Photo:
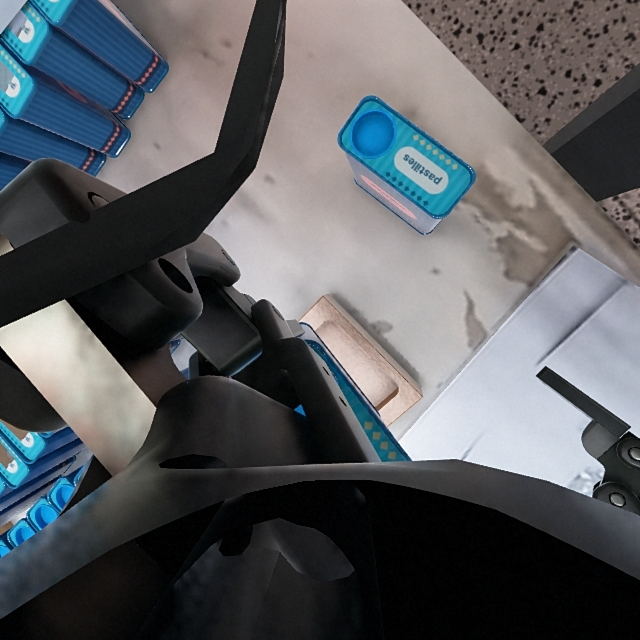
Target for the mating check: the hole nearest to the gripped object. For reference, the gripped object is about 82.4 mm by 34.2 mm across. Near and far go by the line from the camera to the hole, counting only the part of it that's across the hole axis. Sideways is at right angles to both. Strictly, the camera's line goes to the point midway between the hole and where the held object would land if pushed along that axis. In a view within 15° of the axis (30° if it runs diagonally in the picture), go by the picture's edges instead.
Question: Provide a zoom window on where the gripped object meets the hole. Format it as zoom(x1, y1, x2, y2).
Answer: zoom(180, 230, 440, 490)
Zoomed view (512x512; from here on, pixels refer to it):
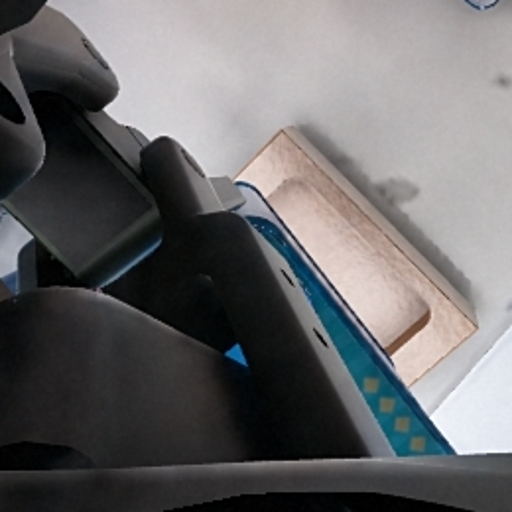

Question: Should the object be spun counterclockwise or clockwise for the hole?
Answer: Counterclockwise

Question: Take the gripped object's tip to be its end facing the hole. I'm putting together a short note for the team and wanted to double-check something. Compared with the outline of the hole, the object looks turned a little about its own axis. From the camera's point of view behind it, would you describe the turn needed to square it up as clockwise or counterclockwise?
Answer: Counterclockwise

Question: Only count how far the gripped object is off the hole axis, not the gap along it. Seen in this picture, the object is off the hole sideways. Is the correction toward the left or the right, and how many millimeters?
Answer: Toward the right, 10.5 mm

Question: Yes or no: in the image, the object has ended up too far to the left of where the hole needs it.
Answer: Yes

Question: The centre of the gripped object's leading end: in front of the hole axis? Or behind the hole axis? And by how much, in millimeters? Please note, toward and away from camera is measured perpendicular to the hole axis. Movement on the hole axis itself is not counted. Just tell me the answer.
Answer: 7.1 mm in front

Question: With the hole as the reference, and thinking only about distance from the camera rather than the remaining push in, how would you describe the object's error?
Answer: Closer to the camera than the target

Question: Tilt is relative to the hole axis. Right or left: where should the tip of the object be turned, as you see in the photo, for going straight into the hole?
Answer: right

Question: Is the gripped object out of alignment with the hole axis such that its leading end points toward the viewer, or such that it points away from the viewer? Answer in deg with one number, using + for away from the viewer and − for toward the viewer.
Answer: 11.4

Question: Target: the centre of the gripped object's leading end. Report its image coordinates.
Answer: (282, 307)

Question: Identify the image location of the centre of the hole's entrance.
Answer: (334, 270)

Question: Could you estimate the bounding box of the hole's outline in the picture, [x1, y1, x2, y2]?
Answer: [235, 168, 439, 371]

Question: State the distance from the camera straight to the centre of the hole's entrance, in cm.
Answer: 29.8 cm

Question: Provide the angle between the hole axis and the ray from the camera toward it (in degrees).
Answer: 17.2

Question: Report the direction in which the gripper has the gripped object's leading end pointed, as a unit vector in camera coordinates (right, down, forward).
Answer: [-0.07, -0.06, 1.00]

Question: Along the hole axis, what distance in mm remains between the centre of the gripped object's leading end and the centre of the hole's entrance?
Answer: Can't tell exactly at this size: roughly 67 to 97 mm. A closer look would settle it.

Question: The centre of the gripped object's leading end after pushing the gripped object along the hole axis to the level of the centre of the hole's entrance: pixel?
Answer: (320, 245)

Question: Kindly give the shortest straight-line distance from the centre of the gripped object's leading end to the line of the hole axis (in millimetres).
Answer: 12.6
